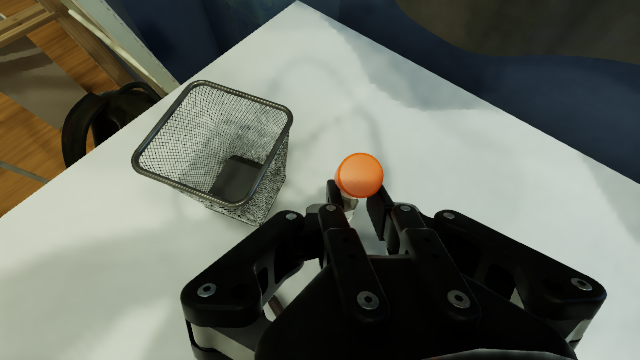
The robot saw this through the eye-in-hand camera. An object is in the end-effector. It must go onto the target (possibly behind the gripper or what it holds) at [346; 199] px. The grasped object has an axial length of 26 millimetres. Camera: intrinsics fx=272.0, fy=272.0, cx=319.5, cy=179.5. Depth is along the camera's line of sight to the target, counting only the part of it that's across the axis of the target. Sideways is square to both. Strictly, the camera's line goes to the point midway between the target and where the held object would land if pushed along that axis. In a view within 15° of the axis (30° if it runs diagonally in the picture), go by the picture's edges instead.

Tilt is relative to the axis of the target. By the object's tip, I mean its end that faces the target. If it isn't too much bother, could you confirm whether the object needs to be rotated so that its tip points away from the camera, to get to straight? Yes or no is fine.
No
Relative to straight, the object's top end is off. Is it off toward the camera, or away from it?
toward
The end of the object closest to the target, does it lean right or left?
It leans left.
